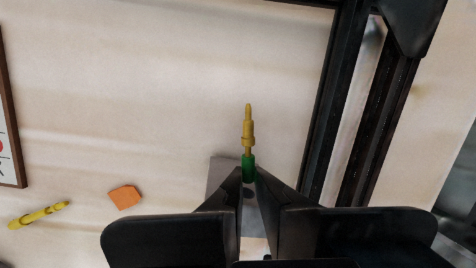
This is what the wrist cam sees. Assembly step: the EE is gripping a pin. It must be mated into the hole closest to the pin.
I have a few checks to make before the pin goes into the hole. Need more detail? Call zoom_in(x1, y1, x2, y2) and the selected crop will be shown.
zoom_in(200, 120, 300, 220)
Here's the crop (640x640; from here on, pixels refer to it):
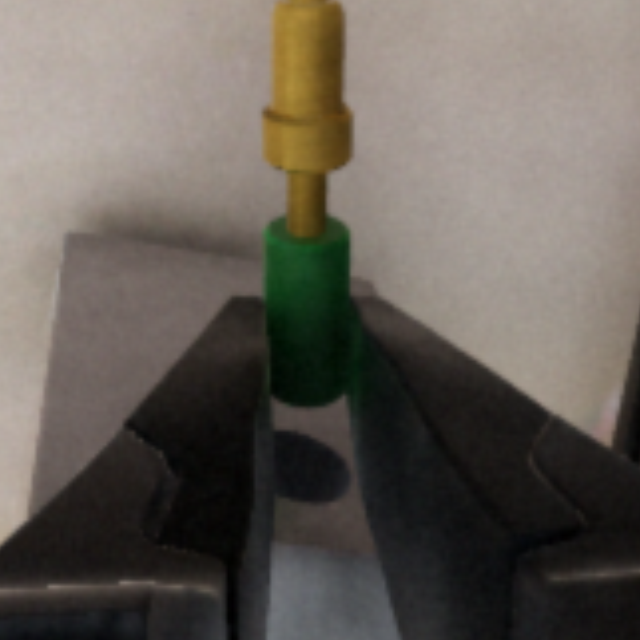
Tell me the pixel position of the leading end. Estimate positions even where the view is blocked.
x=306, y=386
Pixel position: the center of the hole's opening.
x=295, y=464
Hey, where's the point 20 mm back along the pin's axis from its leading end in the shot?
x=306, y=228
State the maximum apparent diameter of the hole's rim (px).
117 px
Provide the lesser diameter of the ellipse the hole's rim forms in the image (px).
66 px
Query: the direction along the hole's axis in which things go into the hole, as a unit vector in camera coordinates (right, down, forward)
[-0.23, 0.95, 0.22]
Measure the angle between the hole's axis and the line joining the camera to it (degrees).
57°
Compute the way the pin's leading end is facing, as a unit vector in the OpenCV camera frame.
[0.02, 0.96, 0.28]
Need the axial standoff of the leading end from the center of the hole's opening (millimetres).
11.7 mm
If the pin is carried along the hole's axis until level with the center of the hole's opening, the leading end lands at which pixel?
x=282, y=472
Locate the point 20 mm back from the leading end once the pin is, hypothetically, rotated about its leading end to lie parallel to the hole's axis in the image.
x=350, y=228
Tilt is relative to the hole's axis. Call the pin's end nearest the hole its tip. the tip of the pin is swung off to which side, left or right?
right
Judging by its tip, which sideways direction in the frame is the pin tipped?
Right
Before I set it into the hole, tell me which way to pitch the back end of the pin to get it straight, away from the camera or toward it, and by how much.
Away from the camera by 6°
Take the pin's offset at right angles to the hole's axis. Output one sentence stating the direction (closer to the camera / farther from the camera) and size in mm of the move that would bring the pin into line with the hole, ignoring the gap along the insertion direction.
Move it 2.5 mm farther from the camera.
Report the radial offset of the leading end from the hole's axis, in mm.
2.8 mm
